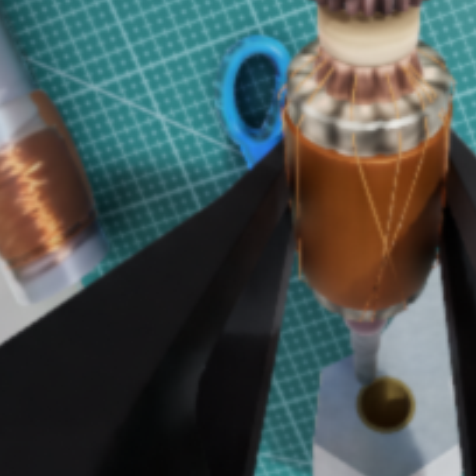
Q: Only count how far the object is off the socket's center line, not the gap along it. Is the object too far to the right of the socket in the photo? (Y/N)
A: N
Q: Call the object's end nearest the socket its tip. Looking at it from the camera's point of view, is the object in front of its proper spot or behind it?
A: behind
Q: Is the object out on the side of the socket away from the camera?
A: Yes
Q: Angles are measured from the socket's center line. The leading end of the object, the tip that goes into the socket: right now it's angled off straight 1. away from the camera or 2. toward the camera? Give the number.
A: 1
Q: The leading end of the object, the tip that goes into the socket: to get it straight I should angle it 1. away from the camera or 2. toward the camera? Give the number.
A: 2
